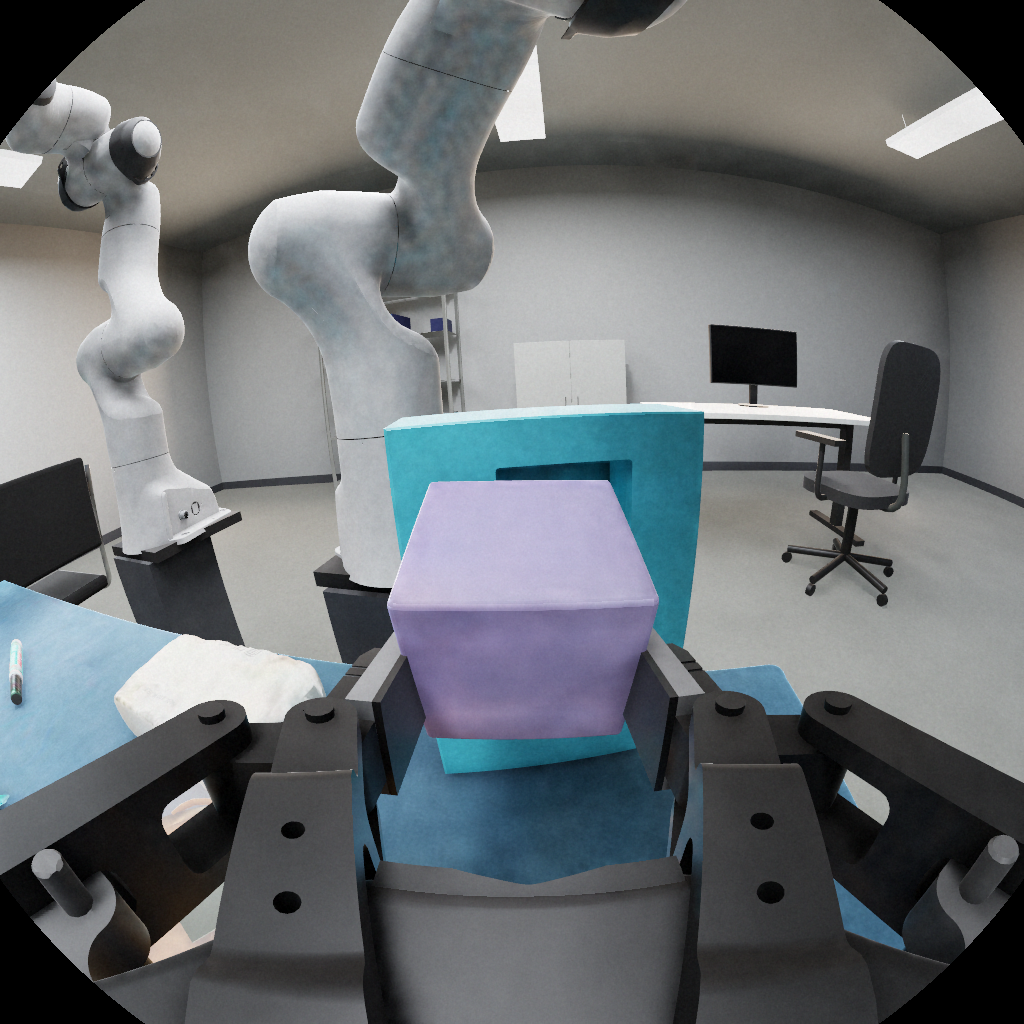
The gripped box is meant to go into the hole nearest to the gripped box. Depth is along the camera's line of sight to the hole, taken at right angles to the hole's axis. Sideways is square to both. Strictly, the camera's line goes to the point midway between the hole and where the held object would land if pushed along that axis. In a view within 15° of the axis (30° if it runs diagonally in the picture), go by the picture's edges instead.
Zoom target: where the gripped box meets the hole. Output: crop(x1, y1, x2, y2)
crop(290, 300, 760, 770)
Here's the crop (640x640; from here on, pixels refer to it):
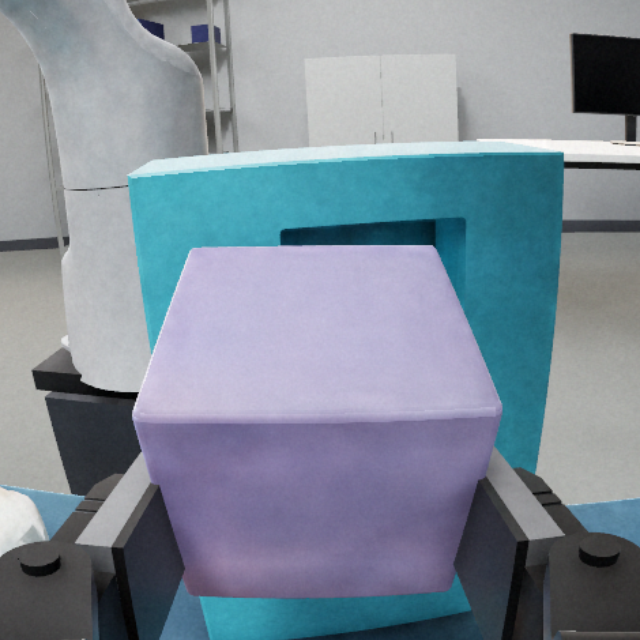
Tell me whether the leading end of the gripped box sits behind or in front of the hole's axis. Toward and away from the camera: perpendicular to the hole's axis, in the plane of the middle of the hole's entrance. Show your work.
Leading end at [313, 343], hole at [377, 312]
Gap along the axis ≈ 29.9 mm
Pushed straight in, it lands at [300, 301]
Its miss has a component of 44.5 px toward the viewer
Scale that way ≈ 3.37 px/mm
Offset = 44.5 / 3.37 = 13.2 mm
=> In front
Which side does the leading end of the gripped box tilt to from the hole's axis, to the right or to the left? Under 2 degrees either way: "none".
Right
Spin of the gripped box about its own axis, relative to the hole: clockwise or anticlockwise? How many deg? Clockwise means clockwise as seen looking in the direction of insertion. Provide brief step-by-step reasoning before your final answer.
Across its leading end, its midline runs from [203, 344] to [424, 340]
Matched to the hole, that would run from [203, 346] to [424, 338]
So it's rolled about 1° clockwise
=> 1 degree clockwise
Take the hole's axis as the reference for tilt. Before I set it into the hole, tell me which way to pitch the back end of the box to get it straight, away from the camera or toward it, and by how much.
Toward the camera by 10°
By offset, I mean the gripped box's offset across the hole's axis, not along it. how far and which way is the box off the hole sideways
17.8 mm left
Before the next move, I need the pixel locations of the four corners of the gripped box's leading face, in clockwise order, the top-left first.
[189, 245], [434, 241], [414, 420], [215, 423]
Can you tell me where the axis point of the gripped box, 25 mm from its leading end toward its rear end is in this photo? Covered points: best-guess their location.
[315, 420]
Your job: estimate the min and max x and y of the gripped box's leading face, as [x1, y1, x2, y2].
[189, 241, 434, 423]
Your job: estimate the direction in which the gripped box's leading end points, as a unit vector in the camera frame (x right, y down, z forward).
[0.00, -0.52, 0.86]
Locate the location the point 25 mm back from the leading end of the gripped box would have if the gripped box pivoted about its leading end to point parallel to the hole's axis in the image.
[329, 394]
